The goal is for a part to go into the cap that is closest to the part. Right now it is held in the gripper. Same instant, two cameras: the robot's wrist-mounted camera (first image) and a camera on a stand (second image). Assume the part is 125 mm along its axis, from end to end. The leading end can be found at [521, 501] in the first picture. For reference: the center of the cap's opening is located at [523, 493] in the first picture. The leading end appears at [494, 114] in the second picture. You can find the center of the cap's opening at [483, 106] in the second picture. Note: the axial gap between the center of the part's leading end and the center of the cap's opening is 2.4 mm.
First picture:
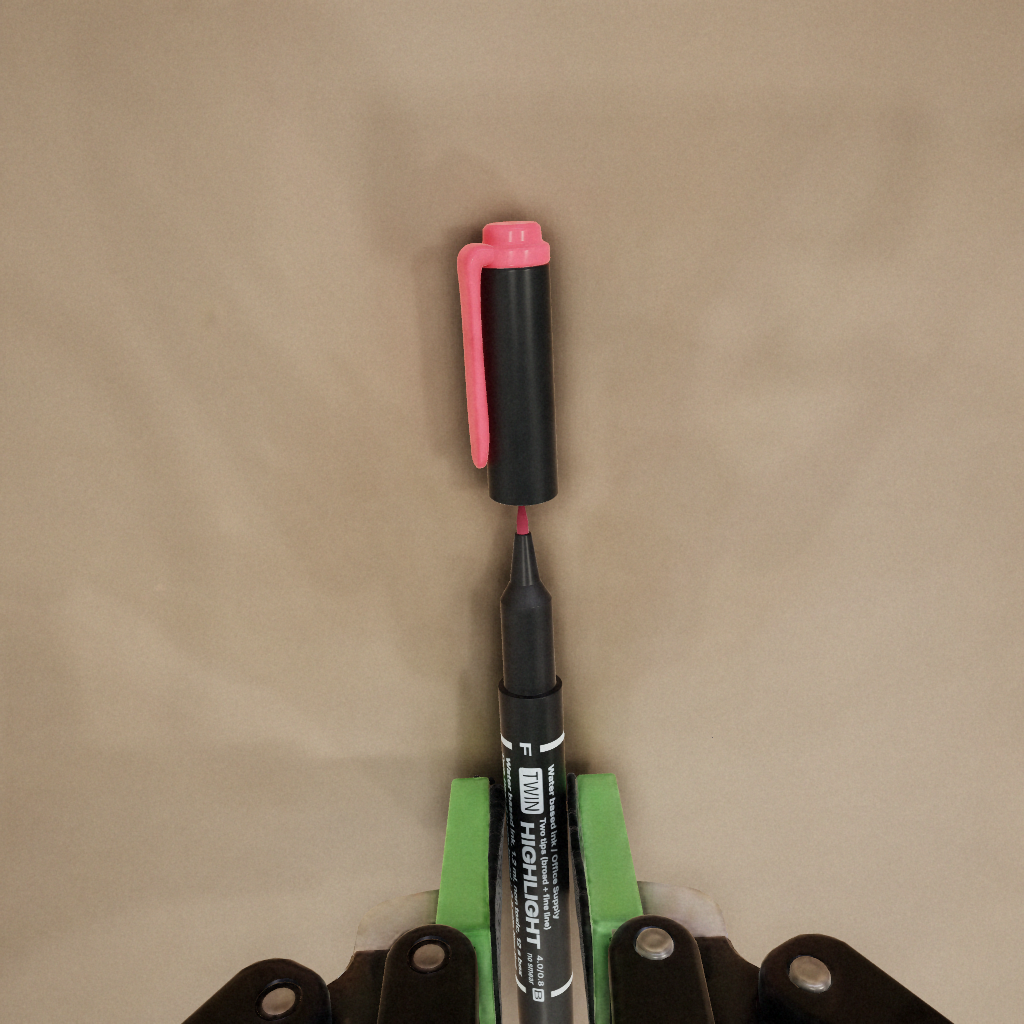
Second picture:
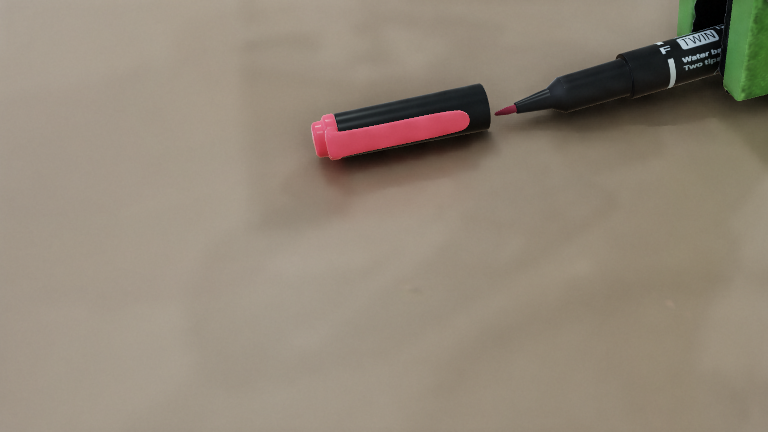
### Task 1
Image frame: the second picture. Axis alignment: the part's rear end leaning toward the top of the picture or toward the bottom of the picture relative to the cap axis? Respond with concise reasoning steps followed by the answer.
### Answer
Leading end at [494, 114]
50 mm back along its center line: [699, 54]
If it were straight, that would be at [696, 73]
The difference has a component of 17.5 px toward the top of the picture
At about 4.28 px/mm, that's 17.5 / 4.28 = 4.1 mm
Its rear end leans asin(4.1 / 50) = 5° that way, so its leading end points toward the bottom of the picture
Answer: up
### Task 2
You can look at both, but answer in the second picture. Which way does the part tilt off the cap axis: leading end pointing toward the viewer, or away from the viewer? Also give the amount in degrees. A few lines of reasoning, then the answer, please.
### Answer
Leading end at [494, 114]
50 mm back along its center line: [699, 54]
If it were straight, that would be at [696, 73]
The difference has a component of 6.5 px toward the viewer
At about 2.15 px/mm, that's 6.5 / 2.15 = 3.0 mm
Its rear end leans asin(3.0 / 50) = 3° that way, so its leading end points away from the viewer
Answer: 3 deg away
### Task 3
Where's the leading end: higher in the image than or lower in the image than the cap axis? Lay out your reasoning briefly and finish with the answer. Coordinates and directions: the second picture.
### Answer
Leading end at [494, 114], cap at [483, 106]
Gap along the axis ≈ 2.4 mm
Pushed straight in, it lands at [484, 116]
Its miss has a component of 10.0 px toward the bottom of the picture
Scale that way ≈ 4.37 px/mm
Offset = 10.0 / 4.37 = 2.3 mm
Answer: lower
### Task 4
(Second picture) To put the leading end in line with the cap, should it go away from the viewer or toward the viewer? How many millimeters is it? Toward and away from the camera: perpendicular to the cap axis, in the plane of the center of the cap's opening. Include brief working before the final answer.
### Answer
The second picture: leading end at [494, 114], cap at [483, 106]
The first picture: leading end at [521, 501], cap at [523, 493]
Let g be the gap along the axis, d the offset away from the second picture's camera, and s the offset downward in the second picture
s ≈ 2.3 mm
In the second picture it looks 2.0 mm out along the axis: 0.97 g - 0.24 d = 2.0
In the first picture it looks -0.4 mm across the axis (right is positive): 0.79 d - 0.61 s = -0.4
Solving: g = 2.4 mm, d = 1.3 mm
Answer: 1.3 mm toward
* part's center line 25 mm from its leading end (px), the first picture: [528, 647]
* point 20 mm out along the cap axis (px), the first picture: [528, 608]
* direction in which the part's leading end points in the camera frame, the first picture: [-0.05, -0.96, -0.28]
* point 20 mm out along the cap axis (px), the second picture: [566, 89]
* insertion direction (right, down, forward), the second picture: [-0.97, 0.21, -0.10]
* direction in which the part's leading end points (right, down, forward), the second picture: [-0.96, 0.28, -0.03]
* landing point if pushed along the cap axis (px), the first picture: [520, 487]
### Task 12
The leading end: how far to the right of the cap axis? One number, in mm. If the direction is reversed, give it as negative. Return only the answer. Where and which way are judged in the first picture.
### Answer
-0.4
